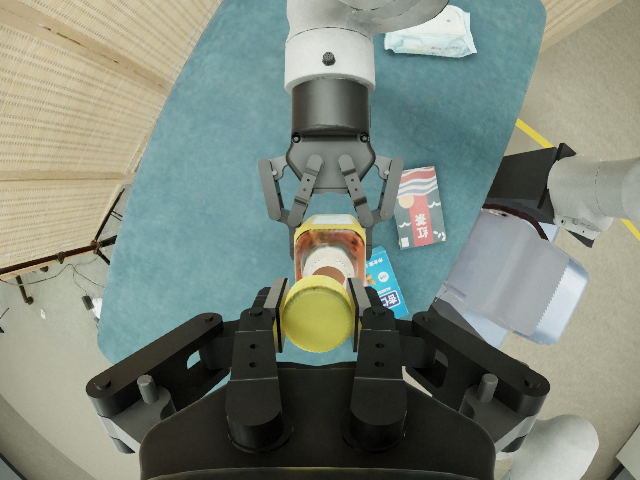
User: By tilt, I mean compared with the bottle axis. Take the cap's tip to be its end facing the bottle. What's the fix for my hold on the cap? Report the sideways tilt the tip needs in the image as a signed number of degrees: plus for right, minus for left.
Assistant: 3.3°

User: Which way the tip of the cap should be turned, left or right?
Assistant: It should be turned to the right.

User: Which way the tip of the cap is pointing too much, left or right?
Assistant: It points too much to the left.

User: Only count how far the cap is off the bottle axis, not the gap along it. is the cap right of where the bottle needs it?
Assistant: no

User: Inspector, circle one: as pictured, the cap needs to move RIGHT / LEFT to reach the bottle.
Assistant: Right

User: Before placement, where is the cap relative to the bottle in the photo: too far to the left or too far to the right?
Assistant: It's too far to the left.

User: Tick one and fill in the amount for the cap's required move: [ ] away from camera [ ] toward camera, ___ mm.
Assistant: Toward camera, 0.9 mm

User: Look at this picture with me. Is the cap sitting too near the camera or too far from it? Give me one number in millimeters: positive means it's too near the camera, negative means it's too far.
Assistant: -0.9 mm
